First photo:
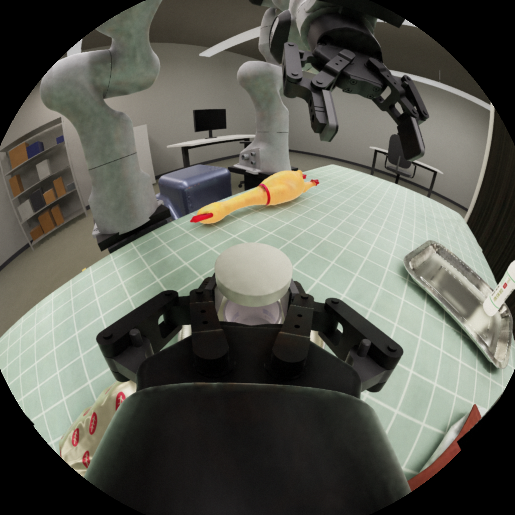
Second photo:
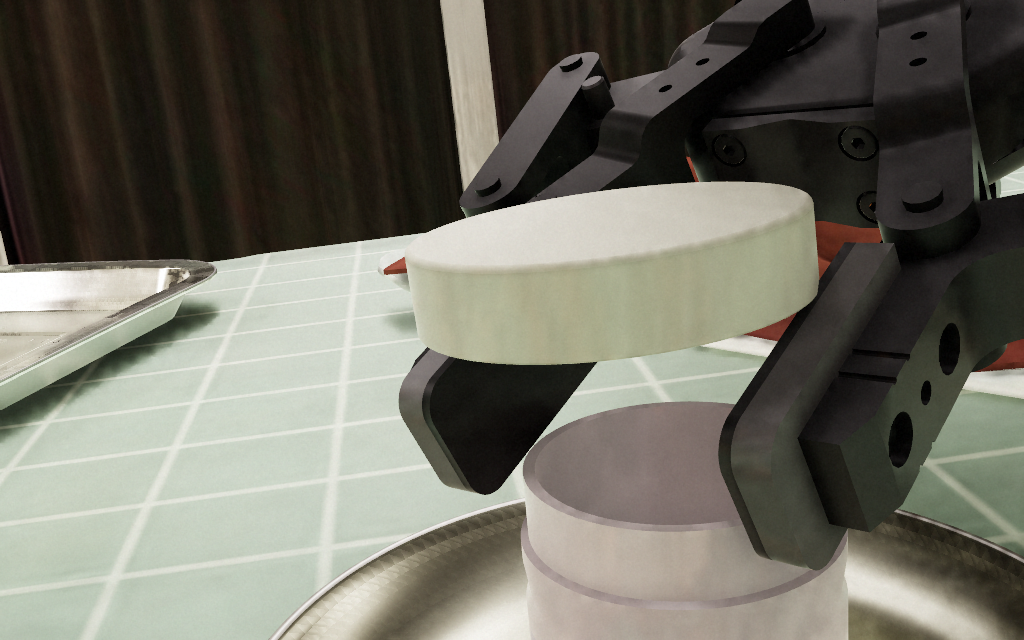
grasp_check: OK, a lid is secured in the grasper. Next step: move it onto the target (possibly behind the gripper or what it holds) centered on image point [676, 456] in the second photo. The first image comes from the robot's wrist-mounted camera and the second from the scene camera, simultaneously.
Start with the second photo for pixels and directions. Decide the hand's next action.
Swing the lid's rear end 2.5° to the right and 2.2° toward the viewer, pivoting on its lower end. Move the lid 7.1 mm to the right and 7.7 mm away from the viewer. Then push it straight on.
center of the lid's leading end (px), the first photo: (253, 276)
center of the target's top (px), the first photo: (252, 310)
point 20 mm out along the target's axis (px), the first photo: (251, 293)
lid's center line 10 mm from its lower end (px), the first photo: (253, 266)
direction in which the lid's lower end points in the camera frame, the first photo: [-0.05, 0.77, 0.63]
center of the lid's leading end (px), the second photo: (614, 303)
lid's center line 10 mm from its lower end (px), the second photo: (605, 229)
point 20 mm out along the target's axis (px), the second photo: (668, 325)
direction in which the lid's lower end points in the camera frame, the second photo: [0.14, 0.96, 0.24]
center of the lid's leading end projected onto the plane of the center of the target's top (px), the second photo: (628, 481)
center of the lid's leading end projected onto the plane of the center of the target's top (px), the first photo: (254, 299)
